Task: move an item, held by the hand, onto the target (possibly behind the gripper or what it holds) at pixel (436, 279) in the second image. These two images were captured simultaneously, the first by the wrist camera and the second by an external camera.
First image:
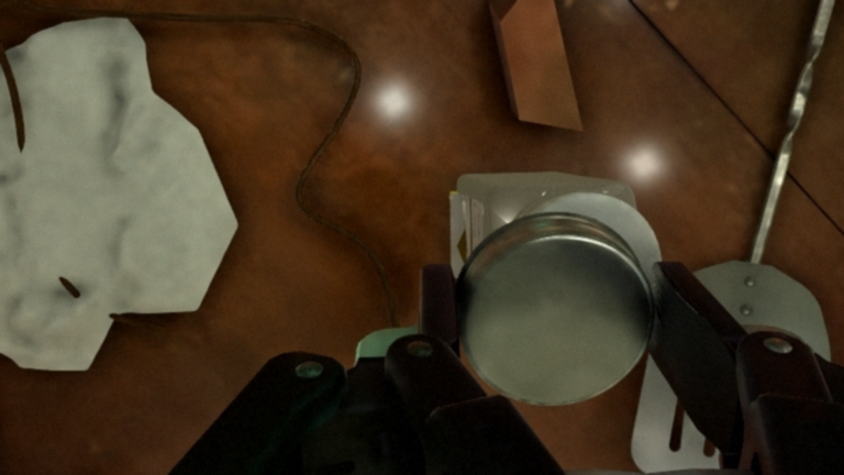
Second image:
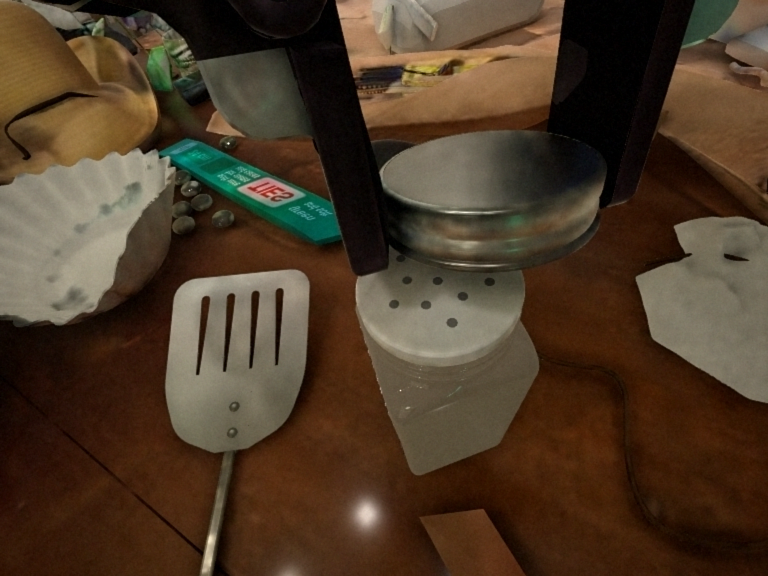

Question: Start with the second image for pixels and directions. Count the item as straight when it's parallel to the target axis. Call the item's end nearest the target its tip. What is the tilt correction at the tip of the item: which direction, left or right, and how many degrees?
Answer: Left, 3°
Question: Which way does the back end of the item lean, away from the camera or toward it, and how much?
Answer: Away from the camera, 14 degrees.
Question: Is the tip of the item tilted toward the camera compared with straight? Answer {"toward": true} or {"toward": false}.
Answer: {"toward": true}
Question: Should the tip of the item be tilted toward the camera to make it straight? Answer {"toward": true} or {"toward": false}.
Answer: {"toward": false}
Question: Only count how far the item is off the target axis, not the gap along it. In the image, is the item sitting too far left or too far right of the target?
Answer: Right
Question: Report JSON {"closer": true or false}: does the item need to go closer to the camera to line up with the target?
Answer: {"closer": true}
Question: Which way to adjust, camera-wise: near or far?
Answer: Near.
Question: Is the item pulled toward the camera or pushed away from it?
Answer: pushed
